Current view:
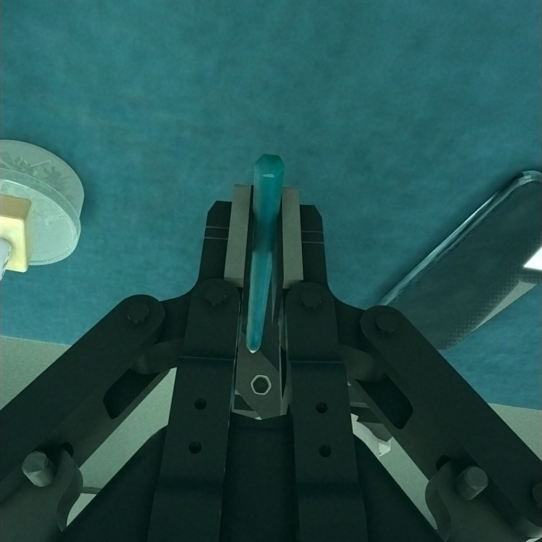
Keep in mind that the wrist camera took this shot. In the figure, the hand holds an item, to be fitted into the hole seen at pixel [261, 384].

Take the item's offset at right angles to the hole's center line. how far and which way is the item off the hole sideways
4.6 mm left
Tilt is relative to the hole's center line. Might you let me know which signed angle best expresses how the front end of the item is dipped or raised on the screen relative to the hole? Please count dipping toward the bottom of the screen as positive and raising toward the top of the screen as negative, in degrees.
+11°
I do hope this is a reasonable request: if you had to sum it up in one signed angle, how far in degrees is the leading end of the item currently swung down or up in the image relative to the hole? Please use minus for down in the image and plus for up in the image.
-11°
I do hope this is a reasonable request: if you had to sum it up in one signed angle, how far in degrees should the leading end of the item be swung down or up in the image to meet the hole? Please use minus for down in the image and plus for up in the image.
+11°
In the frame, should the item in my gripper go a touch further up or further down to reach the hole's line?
down
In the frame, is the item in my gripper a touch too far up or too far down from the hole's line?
up
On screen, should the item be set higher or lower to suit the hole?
lower
